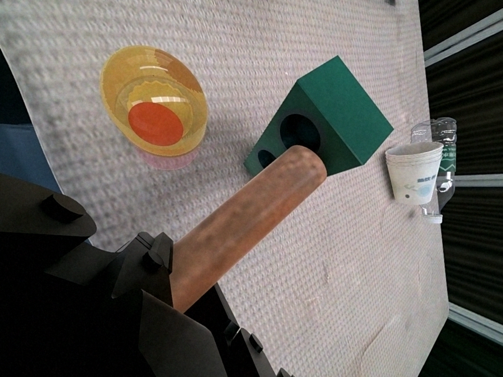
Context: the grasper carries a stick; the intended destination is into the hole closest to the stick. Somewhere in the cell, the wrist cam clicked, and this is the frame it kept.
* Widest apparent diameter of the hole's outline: 47 px
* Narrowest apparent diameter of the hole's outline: 36 px
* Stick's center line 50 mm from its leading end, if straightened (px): (238, 227)
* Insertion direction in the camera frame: [0.72, -0.61, 0.32]
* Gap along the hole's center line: 9 mm
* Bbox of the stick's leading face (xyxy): [288, 144, 327, 183]
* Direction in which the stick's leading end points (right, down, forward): [0.75, -0.64, 0.16]

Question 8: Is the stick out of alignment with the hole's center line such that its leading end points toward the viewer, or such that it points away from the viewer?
Toward

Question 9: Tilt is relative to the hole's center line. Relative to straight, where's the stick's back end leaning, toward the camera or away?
It's leaning away from the camera.

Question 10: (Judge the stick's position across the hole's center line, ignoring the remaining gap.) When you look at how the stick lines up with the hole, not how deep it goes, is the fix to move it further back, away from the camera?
Yes

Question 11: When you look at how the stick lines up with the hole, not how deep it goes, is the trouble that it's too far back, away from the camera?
No
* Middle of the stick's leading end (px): (306, 164)
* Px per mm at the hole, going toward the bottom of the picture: 1.7
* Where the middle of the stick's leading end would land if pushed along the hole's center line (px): (316, 155)
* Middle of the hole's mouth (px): (298, 138)
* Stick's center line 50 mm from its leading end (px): (236, 225)
